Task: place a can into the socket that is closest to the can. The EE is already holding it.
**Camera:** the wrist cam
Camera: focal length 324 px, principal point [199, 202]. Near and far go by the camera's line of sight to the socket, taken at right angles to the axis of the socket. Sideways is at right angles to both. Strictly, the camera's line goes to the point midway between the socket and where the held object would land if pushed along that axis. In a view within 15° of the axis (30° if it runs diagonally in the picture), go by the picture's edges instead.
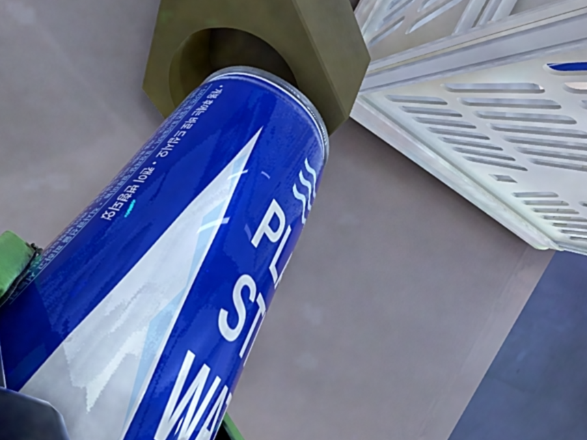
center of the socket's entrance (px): [229, 101]
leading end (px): [254, 136]
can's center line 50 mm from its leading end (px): [181, 246]
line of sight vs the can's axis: 43 degrees
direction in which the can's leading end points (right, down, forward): [0.48, -0.70, 0.54]
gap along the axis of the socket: 13.7 mm
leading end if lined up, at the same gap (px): [214, 122]
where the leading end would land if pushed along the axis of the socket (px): [268, 115]
